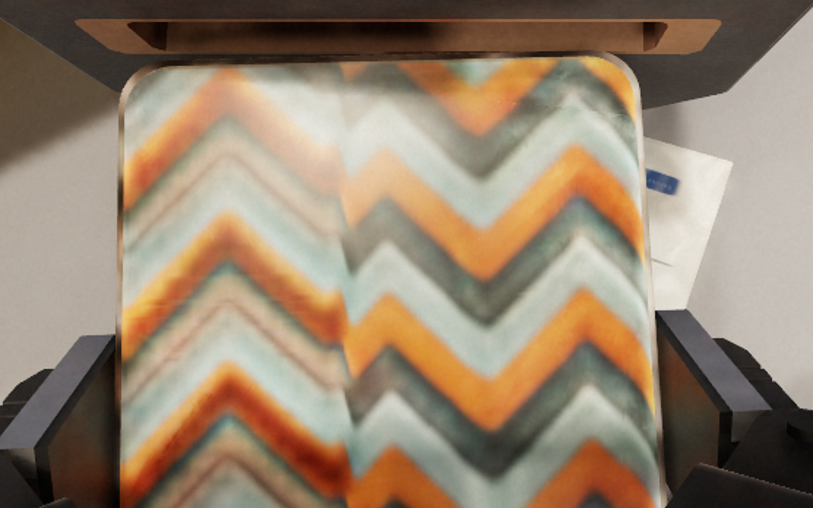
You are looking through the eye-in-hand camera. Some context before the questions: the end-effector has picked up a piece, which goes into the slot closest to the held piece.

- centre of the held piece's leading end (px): (382, 62)
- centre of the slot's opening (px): (397, 37)
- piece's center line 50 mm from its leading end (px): (391, 379)
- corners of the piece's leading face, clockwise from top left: (134, 57), (622, 46), (603, 67), (159, 78)
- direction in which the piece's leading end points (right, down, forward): [-0.04, -0.99, 0.14]
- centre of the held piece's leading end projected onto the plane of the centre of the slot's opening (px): (383, 48)
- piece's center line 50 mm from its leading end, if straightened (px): (373, 381)
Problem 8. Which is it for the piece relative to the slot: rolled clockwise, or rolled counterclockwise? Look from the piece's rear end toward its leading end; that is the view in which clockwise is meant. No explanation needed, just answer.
clockwise
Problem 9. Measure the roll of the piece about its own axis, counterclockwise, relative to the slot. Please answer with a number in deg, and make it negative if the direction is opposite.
-5
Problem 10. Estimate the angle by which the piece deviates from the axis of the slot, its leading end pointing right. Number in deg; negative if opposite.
-3
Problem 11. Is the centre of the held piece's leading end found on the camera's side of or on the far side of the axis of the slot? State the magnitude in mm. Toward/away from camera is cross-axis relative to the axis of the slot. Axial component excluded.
far side, 6.0 mm
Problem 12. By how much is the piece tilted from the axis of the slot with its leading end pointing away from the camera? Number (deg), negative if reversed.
-2
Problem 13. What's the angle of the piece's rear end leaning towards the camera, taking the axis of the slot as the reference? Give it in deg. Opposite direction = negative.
-2
